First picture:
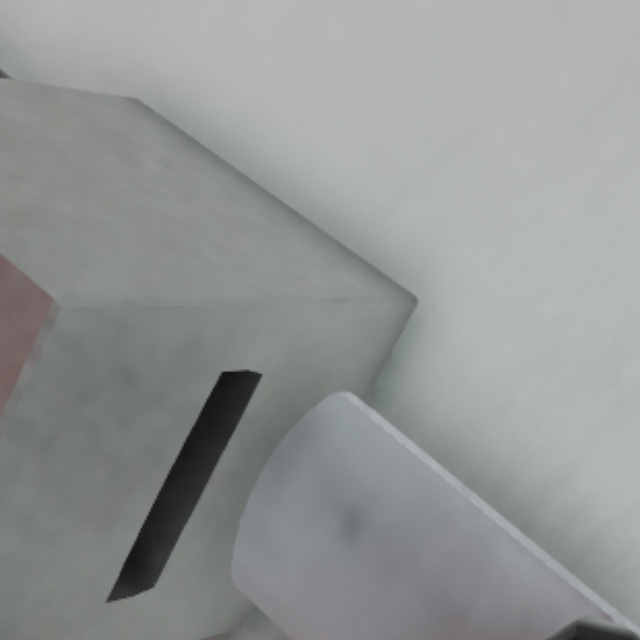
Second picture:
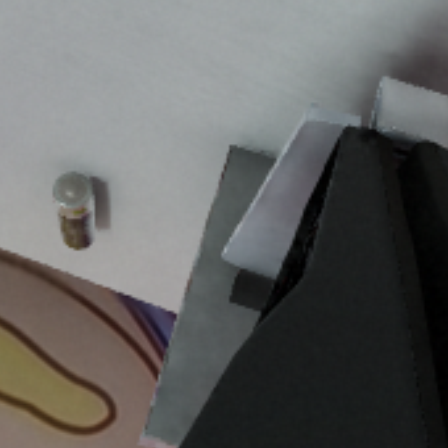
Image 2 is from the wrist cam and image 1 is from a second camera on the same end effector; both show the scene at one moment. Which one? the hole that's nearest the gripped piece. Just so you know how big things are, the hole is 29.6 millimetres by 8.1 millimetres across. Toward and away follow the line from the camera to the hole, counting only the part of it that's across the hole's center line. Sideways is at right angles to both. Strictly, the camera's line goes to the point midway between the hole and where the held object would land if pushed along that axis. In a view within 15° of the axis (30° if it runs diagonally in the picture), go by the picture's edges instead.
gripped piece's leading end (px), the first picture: (267, 469)
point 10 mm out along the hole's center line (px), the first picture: (249, 545)
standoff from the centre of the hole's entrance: 6.4 mm
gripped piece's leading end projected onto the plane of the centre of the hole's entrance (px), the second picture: (277, 282)
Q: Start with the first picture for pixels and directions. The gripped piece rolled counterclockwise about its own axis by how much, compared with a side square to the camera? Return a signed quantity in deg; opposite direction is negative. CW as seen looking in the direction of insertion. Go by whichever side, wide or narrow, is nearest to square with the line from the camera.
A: 29
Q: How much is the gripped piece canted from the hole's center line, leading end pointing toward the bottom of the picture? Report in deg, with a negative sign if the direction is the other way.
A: -1
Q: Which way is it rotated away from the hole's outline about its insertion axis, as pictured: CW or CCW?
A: CCW
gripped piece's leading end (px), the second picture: (283, 275)
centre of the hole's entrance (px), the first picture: (183, 487)
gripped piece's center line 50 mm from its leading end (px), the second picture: (376, 175)
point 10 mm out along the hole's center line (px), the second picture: (316, 294)
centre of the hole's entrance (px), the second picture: (304, 305)
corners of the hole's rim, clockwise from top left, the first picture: (219, 371), (266, 368), (151, 592), (103, 603)
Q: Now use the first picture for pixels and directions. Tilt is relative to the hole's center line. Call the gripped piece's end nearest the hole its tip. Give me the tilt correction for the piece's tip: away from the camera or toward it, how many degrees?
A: Away from the camera, 3°
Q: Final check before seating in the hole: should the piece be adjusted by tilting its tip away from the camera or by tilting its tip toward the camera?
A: It should be adjusted by tilting its tip 3° away from the camera.
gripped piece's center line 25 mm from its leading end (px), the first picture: (449, 629)
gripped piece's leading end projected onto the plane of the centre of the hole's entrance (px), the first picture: (225, 434)
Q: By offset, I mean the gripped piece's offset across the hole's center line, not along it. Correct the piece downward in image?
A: Yes
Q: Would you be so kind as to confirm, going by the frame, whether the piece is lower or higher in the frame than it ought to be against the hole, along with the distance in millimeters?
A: Higher, 7.1 mm
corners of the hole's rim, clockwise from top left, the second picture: (238, 264), (379, 307), (371, 345), (227, 303)
